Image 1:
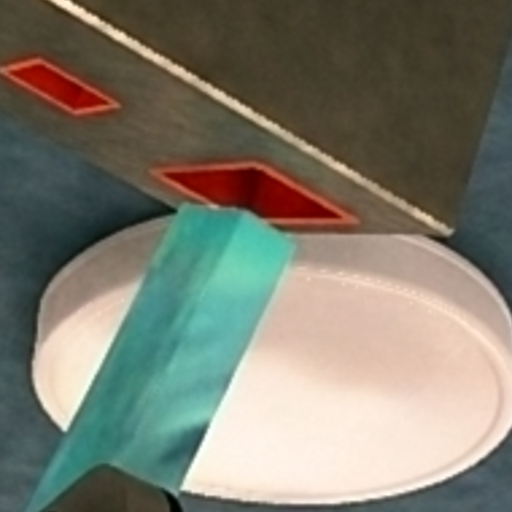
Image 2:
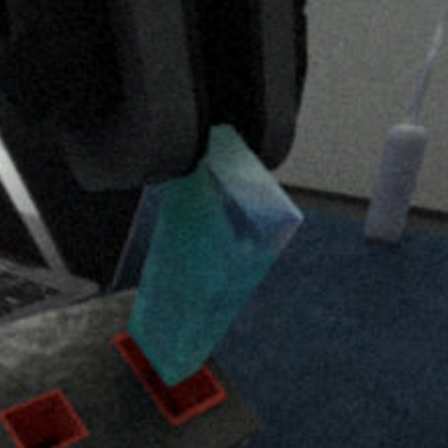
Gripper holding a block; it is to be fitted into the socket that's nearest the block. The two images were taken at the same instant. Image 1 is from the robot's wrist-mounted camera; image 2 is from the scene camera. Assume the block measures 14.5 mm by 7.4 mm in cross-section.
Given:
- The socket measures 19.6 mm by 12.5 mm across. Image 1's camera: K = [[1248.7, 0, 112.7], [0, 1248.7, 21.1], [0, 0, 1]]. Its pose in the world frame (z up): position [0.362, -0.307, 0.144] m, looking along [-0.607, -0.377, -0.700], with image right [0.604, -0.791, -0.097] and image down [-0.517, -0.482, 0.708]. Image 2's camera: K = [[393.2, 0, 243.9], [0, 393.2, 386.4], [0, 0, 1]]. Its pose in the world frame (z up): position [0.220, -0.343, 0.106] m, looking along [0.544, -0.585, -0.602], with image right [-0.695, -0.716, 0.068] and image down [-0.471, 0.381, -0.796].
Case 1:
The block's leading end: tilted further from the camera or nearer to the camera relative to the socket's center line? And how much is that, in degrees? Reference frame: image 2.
Further, 6°

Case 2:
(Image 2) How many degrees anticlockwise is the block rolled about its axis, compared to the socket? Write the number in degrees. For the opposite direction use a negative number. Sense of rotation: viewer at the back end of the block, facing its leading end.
3

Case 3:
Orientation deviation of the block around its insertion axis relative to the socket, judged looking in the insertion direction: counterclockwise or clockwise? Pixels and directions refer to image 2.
counterclockwise

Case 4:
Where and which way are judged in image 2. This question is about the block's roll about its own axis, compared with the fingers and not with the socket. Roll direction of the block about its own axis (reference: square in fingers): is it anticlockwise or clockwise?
Anticlockwise

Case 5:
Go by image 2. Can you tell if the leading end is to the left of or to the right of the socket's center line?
Left

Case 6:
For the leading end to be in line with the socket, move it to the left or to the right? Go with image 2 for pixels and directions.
Right
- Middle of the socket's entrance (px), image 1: (248, 195)
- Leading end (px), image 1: (238, 221)
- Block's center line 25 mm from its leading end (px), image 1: (131, 437)
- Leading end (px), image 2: (162, 351)
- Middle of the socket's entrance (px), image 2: (170, 367)
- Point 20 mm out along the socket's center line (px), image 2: (198, 304)
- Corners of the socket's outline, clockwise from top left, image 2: (118, 341), (168, 322), (220, 392), (172, 418)
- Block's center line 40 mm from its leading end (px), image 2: (238, 188)
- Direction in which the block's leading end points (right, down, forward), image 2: [-0.39, 0.38, 0.84]
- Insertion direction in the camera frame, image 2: [-0.38, 0.49, 0.79]
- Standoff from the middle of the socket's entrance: 3.8 mm
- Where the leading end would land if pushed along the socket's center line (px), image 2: (158, 361)
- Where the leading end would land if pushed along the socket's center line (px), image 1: (249, 188)
